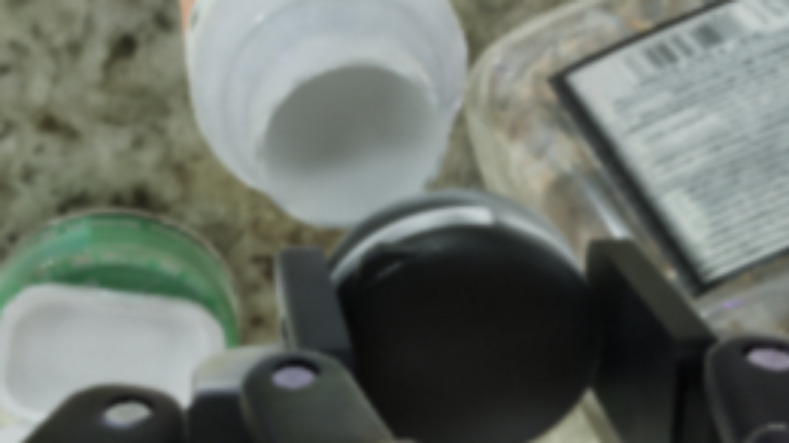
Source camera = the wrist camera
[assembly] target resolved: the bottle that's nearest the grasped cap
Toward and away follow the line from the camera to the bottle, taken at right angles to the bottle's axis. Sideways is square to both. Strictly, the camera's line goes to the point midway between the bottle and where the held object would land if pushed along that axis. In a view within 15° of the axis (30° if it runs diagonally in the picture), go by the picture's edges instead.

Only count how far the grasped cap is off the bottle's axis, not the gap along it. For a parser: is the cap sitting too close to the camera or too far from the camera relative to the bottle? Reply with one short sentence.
It is too far from the camera.
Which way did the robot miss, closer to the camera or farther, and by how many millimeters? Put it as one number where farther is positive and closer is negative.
+16.8 mm
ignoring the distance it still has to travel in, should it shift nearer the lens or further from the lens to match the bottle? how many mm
nearer the lens, 16.8 mm
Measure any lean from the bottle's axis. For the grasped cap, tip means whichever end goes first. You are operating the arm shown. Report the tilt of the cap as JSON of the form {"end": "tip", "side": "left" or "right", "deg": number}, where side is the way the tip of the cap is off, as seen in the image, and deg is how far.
{"end": "tip", "side": "right", "deg": 4}
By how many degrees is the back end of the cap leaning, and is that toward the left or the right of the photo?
4°, toward the left.
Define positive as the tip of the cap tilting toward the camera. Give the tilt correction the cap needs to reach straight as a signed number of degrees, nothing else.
4
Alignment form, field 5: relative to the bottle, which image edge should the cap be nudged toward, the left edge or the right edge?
Left edge
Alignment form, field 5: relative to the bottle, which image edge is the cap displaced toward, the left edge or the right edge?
Right edge
